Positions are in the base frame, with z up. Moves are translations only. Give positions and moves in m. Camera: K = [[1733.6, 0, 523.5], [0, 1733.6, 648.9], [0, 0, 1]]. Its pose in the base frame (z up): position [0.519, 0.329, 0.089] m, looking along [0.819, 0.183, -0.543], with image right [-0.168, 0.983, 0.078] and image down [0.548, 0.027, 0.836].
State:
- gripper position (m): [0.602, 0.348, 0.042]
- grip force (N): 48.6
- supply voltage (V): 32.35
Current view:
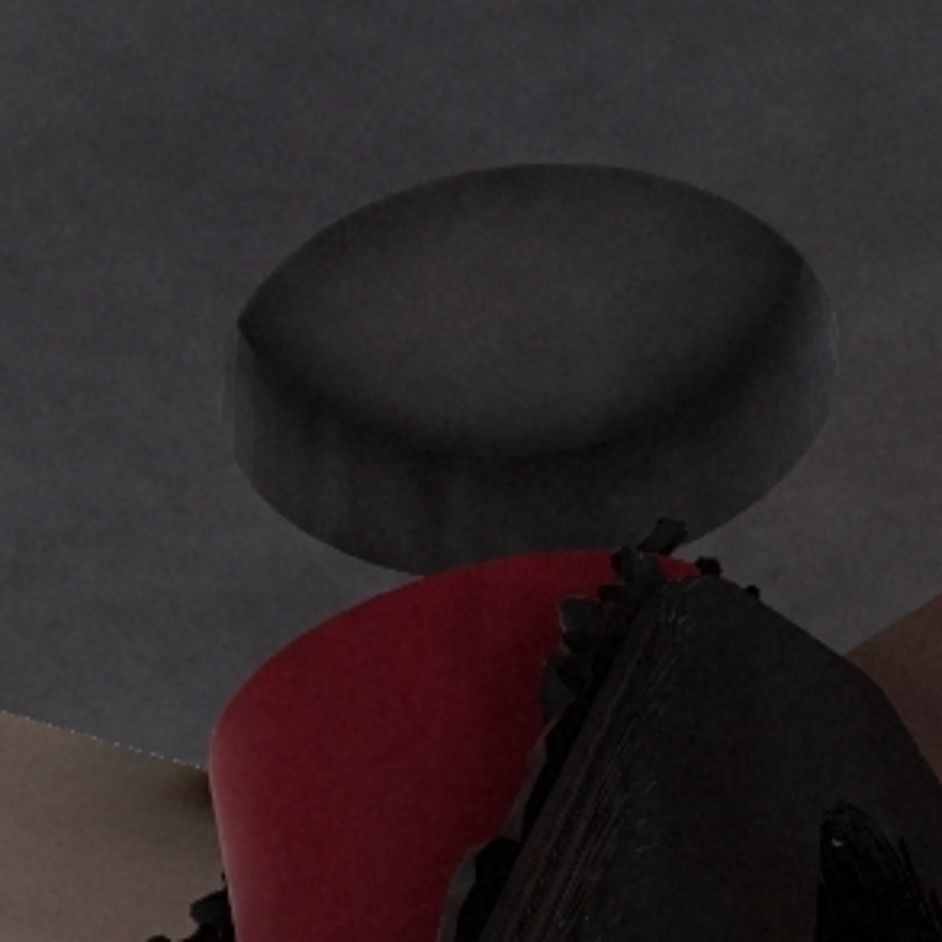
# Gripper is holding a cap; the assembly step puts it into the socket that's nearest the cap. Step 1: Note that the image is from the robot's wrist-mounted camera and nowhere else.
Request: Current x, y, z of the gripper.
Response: [0.602, 0.348, 0.042]
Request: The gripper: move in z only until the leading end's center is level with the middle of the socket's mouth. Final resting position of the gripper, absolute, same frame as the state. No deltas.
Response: [0.602, 0.348, 0.022]
